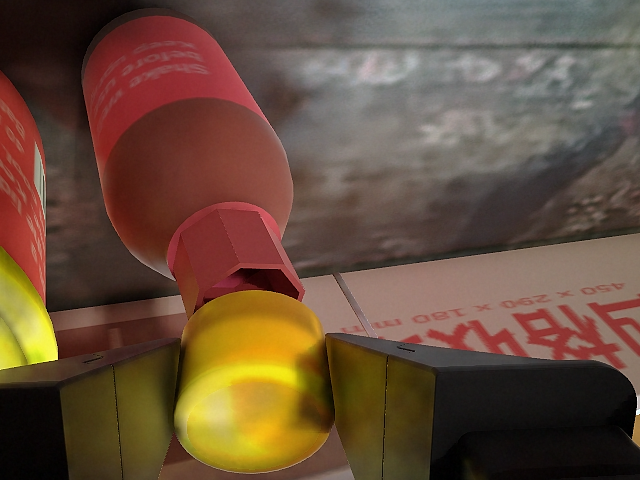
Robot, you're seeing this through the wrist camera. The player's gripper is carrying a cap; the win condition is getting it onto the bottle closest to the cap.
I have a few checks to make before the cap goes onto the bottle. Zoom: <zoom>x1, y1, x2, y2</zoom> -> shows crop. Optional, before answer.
<zoom>120, 190, 410, 480</zoom>
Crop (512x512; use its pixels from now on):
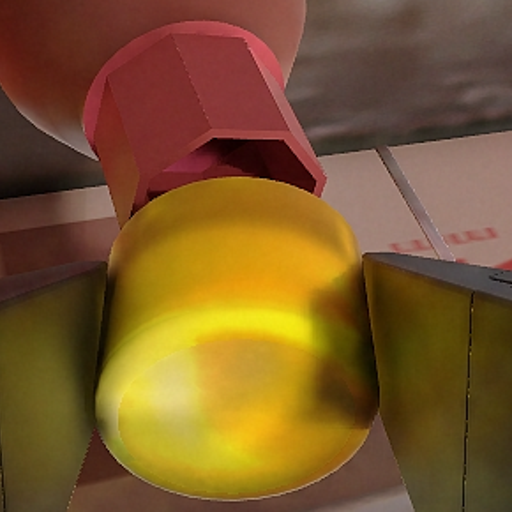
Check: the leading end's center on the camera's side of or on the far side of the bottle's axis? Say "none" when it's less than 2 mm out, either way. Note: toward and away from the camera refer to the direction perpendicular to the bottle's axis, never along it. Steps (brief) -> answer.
Leading end at (236, 263), bottle at (227, 208)
Gap along the axis ≈ 5.2 mm
Pushed straight on, it lands at (226, 238)
Its miss has a component of 27.1 px away from the camera
Scale that way ≈ 5.17 px/mm
Offset = 27.1 / 5.17 = 5.2 mm
So: far side
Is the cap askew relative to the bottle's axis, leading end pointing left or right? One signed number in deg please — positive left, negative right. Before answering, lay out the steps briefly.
Leading end at (236, 263)
20 mm back along its center line: (237, 378)
If it were straight, that would be at (280, 373)
The difference has a component of 41.1 px left
At about 8.25 px/mm, that's 41.1 / 8.25 = 5.0 mm
Its rear end leans asin(5.0 / 20) = 14° that way, so its leading end points right
So: -14
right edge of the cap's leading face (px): (355, 236)
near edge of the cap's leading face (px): (203, 173)
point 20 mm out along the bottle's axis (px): (269, 313)
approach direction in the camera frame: [-0.34, -0.57, 0.75]
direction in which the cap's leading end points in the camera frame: [-0.08, -0.58, 0.81]
